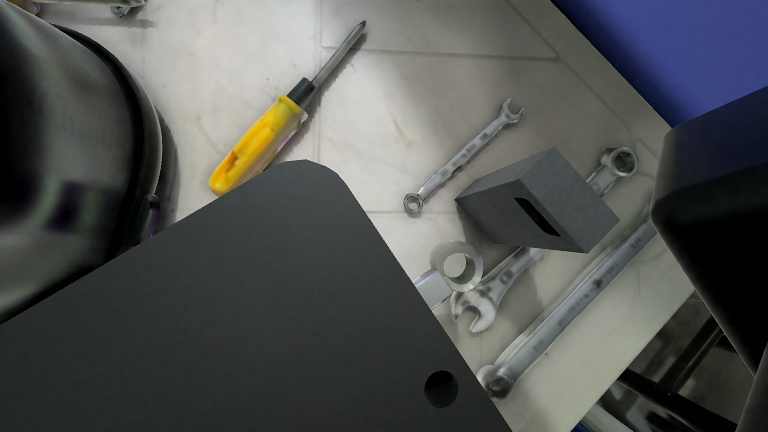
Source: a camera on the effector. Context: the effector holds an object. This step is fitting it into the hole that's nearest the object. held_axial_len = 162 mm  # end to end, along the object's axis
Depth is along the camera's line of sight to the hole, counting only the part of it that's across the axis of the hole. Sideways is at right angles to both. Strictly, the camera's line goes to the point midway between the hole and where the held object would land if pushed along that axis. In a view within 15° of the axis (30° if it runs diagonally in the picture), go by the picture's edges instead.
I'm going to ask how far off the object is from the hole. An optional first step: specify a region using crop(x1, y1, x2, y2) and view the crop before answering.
crop(390, 120, 580, 310)
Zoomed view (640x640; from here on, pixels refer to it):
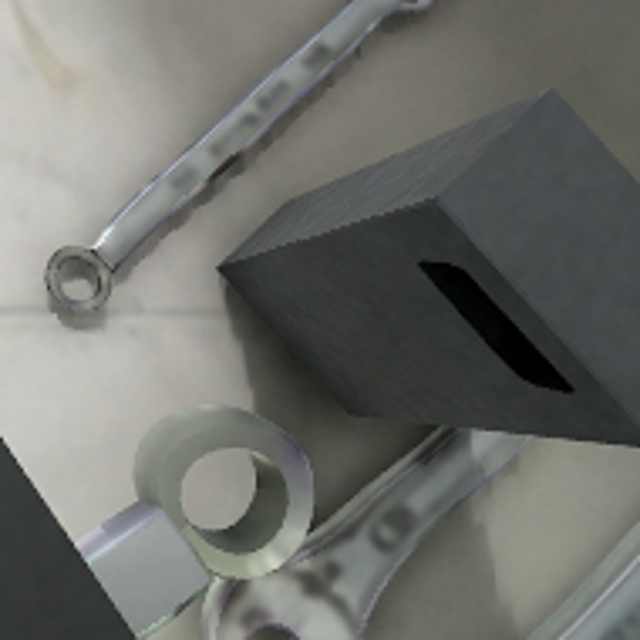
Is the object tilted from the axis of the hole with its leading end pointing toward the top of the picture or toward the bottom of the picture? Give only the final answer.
down
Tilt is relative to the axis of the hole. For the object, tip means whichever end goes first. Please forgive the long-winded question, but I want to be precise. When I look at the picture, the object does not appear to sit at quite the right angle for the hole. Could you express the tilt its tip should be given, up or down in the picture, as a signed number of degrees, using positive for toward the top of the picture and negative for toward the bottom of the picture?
+8.7°
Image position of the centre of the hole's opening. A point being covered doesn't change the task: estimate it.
(492, 325)
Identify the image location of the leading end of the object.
(292, 443)
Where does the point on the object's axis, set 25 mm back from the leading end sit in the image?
(144, 546)
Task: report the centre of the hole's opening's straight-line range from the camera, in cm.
14.9 cm
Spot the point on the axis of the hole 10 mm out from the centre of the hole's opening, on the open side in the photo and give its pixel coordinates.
(443, 374)
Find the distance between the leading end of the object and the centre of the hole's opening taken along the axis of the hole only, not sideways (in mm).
31.9 mm
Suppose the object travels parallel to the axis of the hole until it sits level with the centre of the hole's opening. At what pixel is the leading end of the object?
(450, 287)
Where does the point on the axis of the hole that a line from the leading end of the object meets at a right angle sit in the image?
(332, 483)
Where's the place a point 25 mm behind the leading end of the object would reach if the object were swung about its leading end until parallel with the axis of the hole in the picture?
(162, 569)
